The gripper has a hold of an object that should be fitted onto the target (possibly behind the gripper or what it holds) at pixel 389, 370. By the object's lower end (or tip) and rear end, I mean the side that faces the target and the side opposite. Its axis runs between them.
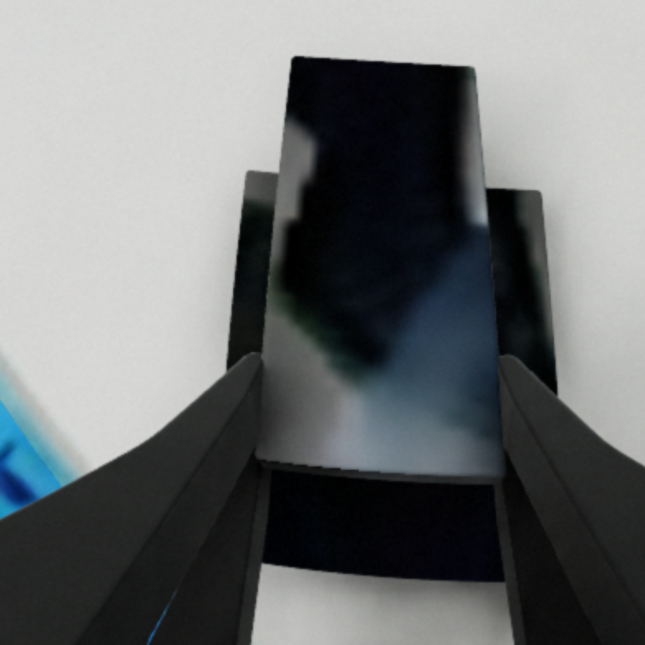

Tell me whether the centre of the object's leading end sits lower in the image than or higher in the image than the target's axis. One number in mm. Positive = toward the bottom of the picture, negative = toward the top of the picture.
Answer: -15.0
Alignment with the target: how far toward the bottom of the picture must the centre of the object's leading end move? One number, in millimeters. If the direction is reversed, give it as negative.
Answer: 15.0
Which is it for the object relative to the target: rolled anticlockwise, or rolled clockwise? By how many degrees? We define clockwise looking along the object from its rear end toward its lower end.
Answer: Anticlockwise, 1°
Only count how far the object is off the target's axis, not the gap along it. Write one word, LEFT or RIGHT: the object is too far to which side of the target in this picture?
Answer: LEFT
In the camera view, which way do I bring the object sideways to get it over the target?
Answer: To the right
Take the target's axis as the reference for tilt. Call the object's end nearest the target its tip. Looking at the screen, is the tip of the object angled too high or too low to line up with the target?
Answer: Too low
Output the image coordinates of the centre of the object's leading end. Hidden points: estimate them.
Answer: (381, 260)
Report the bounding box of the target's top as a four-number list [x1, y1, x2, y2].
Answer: [206, 170, 565, 580]
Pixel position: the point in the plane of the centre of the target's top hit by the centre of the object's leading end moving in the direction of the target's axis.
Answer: (383, 290)
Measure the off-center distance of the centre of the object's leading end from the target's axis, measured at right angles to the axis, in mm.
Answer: 15.1 mm
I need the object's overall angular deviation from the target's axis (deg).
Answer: 6°
